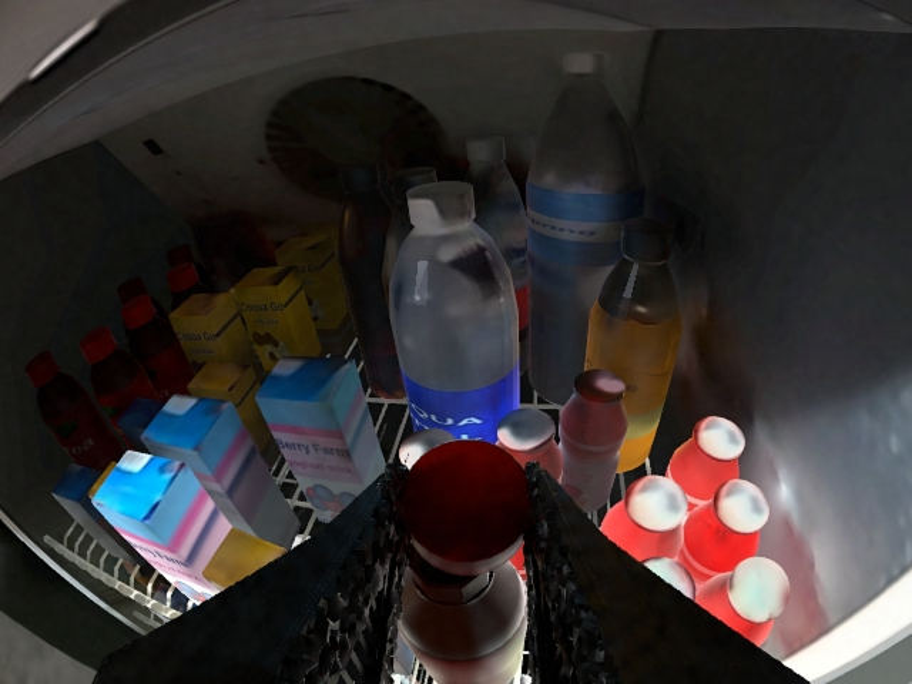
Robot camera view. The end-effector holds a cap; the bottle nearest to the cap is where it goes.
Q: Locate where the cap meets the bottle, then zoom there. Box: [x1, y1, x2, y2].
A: [390, 430, 590, 630]
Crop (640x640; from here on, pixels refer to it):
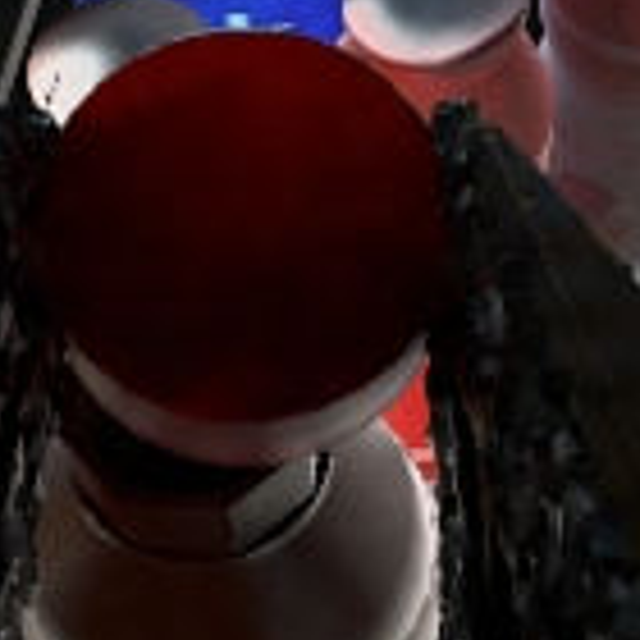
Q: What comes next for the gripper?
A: Swing the cap's tail end 19° further from the camera, pivoting on its bottom. Move the cap 7 mm to the left and 3 mm further from the camera. Then push it straight on.
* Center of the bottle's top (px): (185, 393)
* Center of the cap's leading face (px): (247, 271)
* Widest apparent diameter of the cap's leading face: 397 px
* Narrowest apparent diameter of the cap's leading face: 372 px
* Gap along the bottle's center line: 24 mm
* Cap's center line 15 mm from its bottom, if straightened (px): (232, 157)
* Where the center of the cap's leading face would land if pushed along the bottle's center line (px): (266, 409)
